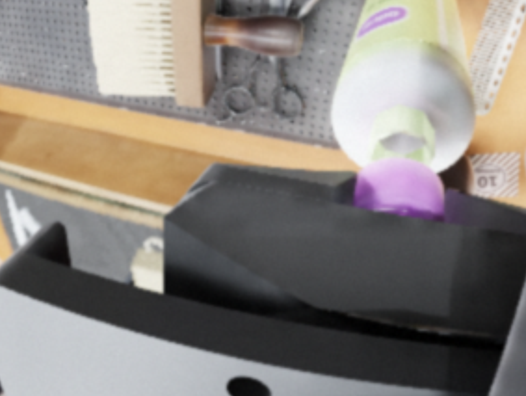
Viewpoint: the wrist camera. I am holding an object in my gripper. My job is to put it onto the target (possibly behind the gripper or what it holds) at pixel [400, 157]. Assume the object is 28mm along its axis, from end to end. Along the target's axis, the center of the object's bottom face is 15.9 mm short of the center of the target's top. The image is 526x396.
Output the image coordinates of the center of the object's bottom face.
(397, 189)
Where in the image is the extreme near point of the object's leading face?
(400, 155)
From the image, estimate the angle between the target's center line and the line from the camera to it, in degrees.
36
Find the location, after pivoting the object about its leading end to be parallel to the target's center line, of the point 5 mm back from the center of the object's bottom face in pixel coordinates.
(396, 200)
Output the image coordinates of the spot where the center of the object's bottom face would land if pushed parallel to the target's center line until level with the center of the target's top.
(400, 158)
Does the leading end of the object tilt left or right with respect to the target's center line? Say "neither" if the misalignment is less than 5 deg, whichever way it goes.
neither
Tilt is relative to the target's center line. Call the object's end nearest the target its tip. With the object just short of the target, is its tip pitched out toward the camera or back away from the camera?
Out toward the camera
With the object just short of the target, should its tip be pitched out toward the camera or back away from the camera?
Back away from the camera
